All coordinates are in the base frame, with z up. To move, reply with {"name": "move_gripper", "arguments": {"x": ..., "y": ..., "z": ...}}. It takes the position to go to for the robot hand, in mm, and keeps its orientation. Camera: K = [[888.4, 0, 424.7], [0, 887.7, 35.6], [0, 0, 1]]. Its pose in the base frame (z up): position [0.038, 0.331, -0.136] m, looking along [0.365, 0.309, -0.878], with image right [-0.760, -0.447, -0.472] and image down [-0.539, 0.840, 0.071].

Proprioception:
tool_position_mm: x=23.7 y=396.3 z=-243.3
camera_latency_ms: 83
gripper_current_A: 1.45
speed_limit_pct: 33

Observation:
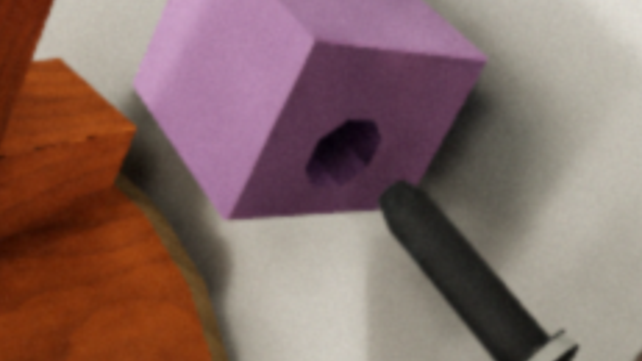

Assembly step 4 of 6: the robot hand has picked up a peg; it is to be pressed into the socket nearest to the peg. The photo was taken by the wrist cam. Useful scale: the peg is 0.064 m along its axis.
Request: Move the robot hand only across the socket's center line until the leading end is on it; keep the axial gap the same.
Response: {"name": "move_gripper", "arguments": {"x": 23.5, "y": 398.6, "z": -243.8}}
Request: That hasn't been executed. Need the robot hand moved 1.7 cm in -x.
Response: {"name": "move_gripper", "arguments": {"x": 6.7, "y": 396.3, "z": -243.3}}
